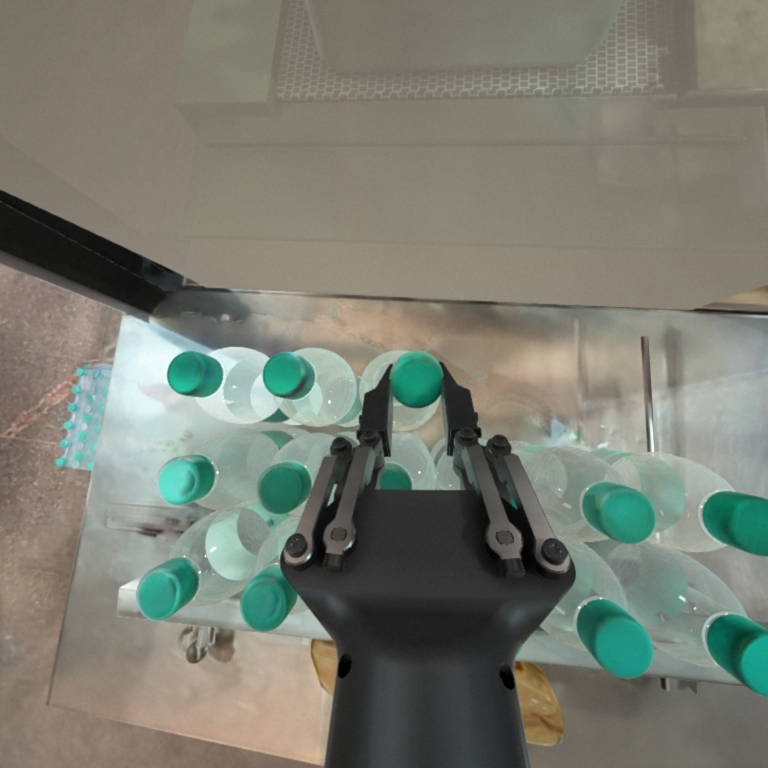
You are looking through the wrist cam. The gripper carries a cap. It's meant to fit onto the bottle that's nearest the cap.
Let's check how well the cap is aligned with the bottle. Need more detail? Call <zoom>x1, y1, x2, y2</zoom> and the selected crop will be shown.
<zoom>360, 300, 500, 440</zoom>
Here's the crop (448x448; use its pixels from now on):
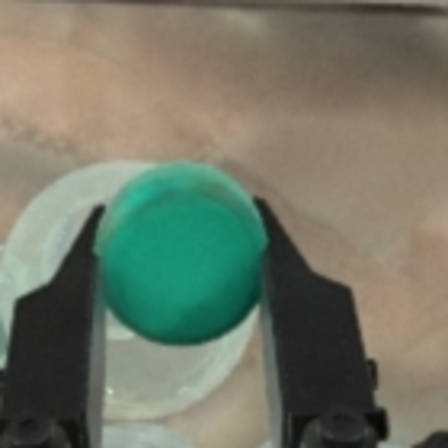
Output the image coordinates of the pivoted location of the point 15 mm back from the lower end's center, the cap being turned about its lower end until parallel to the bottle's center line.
(180, 229)
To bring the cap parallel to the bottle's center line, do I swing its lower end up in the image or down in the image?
down
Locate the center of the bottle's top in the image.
(111, 252)
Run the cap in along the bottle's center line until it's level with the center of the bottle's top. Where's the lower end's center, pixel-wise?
(180, 250)
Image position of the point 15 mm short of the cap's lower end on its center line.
(180, 263)
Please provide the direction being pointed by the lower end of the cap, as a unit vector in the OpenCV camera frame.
[0.10, -0.26, 0.96]
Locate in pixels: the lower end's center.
(180, 243)
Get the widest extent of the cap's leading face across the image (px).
165 px
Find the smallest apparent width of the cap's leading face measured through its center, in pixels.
159 px
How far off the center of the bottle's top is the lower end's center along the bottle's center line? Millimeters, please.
Can't tell exactly from nearly end-on: roughly 1 to 22 mm. A side view would help.
